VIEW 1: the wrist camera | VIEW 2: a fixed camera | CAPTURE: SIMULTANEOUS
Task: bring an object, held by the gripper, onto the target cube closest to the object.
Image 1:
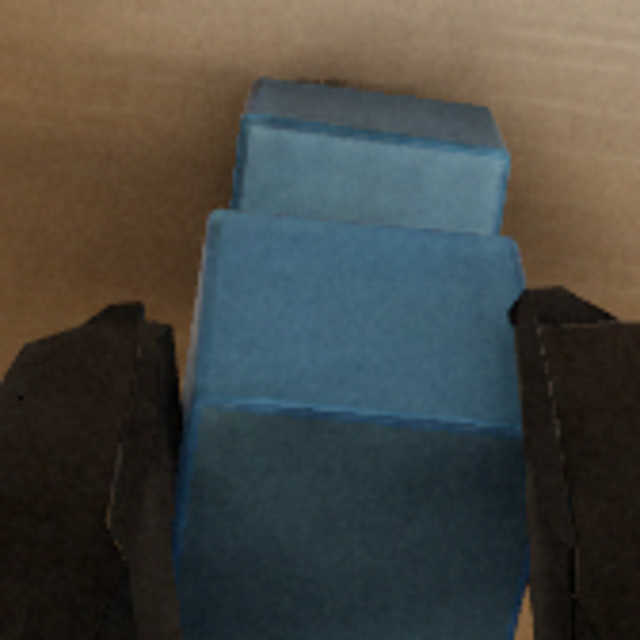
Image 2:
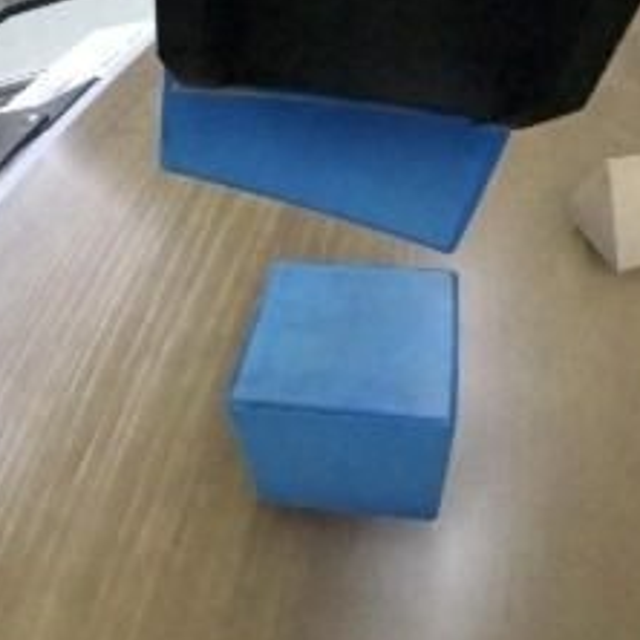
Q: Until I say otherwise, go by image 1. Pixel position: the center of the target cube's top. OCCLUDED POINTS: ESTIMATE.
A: (360, 268)

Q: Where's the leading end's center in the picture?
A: (344, 346)

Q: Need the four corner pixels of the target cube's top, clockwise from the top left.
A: (239, 113), (514, 145), (479, 423), (205, 391)

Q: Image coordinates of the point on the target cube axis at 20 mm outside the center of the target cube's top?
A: (361, 318)

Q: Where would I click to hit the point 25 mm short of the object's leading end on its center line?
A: (348, 530)

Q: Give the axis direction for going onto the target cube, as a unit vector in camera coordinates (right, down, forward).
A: [-0.02, -0.04, 1.00]

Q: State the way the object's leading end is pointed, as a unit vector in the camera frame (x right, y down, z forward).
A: [-0.03, -0.37, 0.93]

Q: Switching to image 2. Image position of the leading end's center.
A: (327, 140)

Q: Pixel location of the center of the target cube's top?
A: (351, 328)

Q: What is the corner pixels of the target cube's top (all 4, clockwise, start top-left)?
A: (269, 257), (460, 264), (457, 426), (220, 405)

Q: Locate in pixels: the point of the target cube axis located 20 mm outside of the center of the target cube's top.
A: (339, 212)

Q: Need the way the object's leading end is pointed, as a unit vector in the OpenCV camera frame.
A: [-0.15, 0.59, 0.79]

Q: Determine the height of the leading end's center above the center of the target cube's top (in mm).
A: 30.6 mm

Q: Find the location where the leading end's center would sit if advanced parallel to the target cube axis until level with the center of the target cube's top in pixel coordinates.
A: (349, 336)

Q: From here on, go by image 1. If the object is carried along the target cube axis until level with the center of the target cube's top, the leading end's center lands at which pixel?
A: (345, 266)

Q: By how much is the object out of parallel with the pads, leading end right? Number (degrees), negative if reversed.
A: 0

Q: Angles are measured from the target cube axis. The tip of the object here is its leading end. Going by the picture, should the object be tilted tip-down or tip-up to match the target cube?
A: tip-down

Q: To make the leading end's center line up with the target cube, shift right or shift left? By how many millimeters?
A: right, 1.6 mm

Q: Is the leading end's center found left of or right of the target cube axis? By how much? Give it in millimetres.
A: left, 1.6 mm

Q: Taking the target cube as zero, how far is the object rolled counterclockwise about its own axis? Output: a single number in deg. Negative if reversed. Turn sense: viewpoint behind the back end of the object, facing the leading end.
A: -1

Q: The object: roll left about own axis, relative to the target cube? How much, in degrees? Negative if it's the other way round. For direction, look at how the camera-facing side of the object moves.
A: -1

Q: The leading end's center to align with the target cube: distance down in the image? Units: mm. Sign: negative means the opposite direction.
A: 0.2

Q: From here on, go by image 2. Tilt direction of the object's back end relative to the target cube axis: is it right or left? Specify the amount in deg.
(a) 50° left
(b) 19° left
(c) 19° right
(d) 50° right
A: c

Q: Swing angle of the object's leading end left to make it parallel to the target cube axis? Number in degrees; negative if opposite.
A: -19
